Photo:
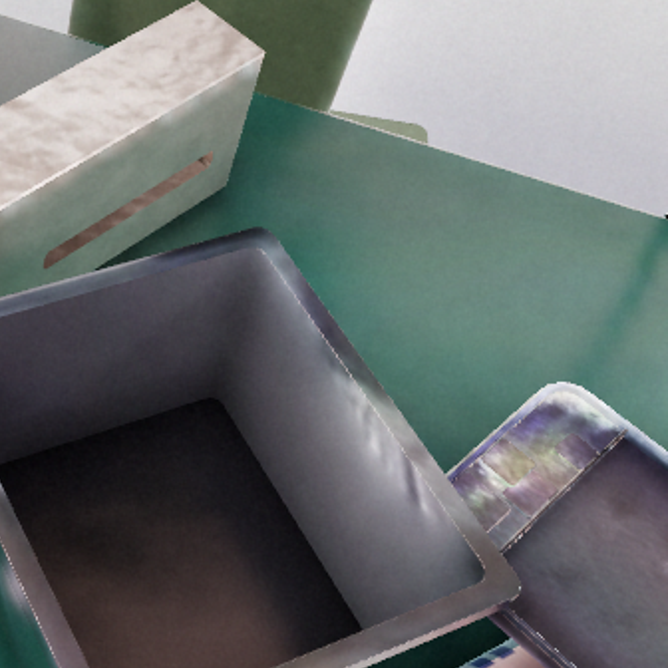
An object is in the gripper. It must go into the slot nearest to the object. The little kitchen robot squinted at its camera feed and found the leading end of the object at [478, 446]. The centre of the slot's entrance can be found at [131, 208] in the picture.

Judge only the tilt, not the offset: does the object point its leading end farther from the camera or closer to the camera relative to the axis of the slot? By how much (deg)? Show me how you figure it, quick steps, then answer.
If it were straight, the object would be seen about 84° from end-on
It's seen about 84° from end-on
Its tail end leans 84 - 84 = 0°
Answer: 0 deg
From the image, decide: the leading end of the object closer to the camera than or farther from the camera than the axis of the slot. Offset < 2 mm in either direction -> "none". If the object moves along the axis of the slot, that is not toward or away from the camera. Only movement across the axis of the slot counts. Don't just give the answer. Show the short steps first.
Leading end at [478, 446], slot at [131, 208]
Gap along the axis ≈ 132.4 mm
Pushed straight in, it lands at [147, 165]
Its miss has a component of 15.4 px closer to the camera
Scale that way ≈ 1.34 px/mm
Offset = 15.4 / 1.34 = 11.5 mm
Answer: Closer
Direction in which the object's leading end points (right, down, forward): [-0.66, -0.64, 0.39]
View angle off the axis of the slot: 65 deg
